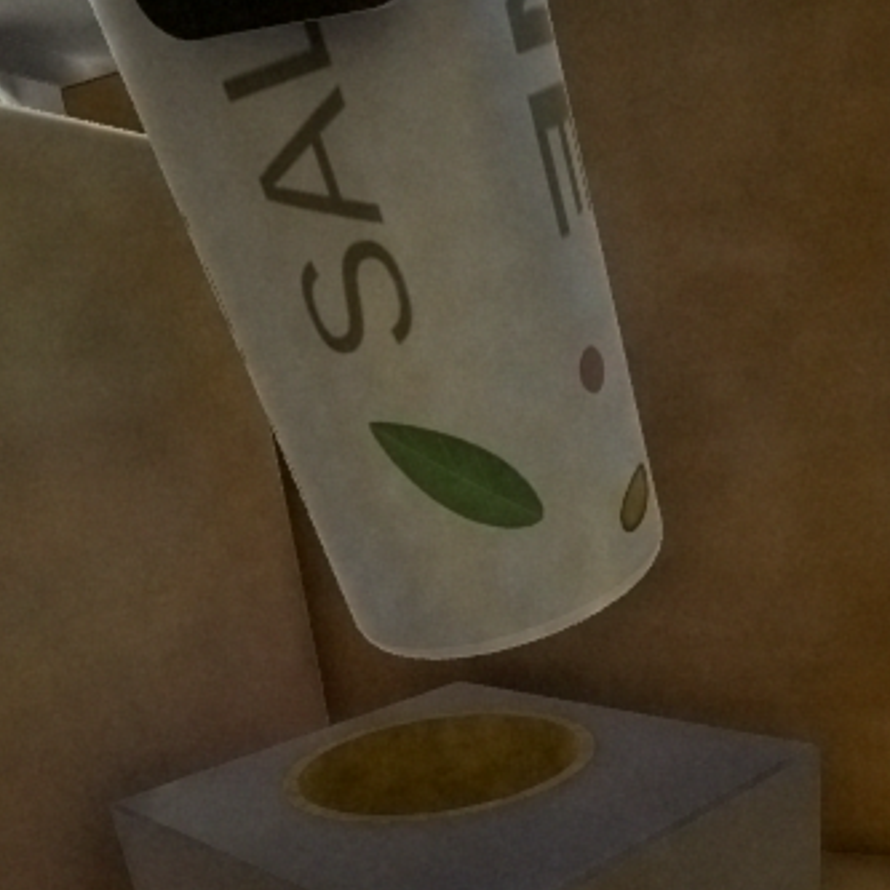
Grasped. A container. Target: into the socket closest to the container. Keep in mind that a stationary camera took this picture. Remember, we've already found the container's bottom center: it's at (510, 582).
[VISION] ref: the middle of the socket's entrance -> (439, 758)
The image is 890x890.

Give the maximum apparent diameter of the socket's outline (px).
287 px
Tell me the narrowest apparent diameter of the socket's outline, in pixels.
93 px
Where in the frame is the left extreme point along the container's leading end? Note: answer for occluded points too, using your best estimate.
(363, 629)
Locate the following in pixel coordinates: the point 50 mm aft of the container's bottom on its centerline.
(362, 121)
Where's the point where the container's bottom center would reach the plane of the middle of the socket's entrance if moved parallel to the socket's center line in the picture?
(533, 766)
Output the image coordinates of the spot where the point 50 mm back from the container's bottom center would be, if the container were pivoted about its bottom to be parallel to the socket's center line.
(454, 113)
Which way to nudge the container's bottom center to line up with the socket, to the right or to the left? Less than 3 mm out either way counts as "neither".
left
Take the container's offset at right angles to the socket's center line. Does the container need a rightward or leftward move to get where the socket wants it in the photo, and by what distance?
Leftward, 13 mm
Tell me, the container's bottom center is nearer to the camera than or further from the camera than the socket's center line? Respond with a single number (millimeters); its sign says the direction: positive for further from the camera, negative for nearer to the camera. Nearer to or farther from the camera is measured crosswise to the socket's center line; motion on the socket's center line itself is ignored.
-9
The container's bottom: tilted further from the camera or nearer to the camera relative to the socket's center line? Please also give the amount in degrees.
further, 12.2°
